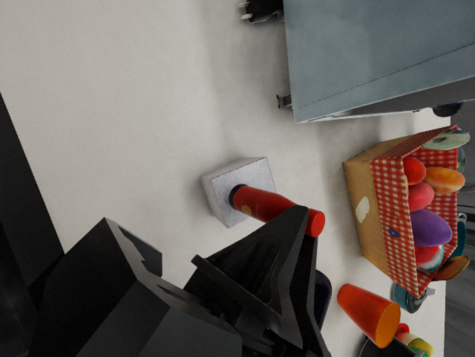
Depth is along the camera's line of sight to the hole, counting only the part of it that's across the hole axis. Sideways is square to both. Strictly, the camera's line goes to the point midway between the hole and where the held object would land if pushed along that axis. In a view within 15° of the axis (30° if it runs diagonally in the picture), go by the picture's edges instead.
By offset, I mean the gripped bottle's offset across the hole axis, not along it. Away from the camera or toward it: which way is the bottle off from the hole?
toward

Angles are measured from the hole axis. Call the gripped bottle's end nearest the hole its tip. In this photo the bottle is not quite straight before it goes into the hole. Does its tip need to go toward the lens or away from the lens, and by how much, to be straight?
Away from the lens, 14°

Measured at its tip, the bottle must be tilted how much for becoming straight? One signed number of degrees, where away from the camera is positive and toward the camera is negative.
+14°
